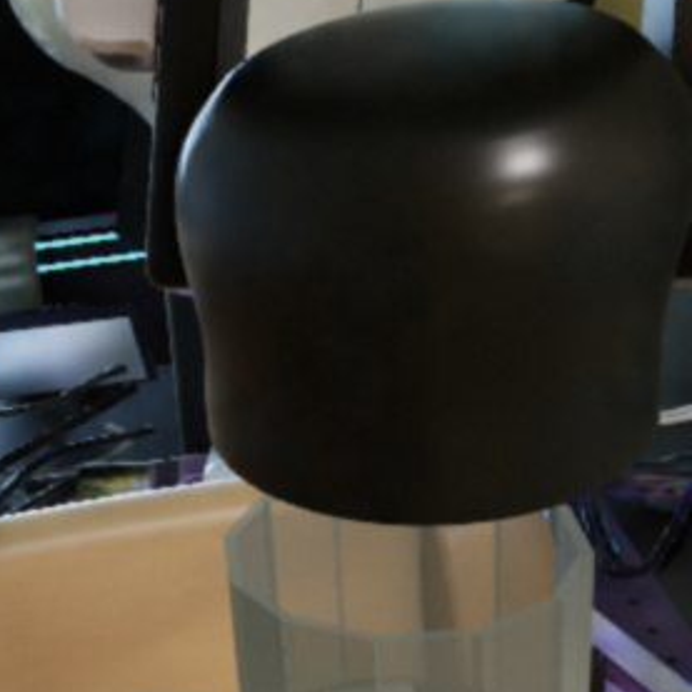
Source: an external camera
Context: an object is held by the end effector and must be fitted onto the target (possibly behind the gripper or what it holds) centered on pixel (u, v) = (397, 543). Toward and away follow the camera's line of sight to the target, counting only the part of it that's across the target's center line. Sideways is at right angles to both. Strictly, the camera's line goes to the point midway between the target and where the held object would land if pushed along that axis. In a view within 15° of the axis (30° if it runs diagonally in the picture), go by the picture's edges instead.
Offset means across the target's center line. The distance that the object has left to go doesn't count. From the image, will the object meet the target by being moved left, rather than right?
Yes

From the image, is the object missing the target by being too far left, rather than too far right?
No

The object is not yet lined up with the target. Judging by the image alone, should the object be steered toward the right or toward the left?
Toward the left

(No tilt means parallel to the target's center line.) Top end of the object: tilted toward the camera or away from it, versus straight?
Toward
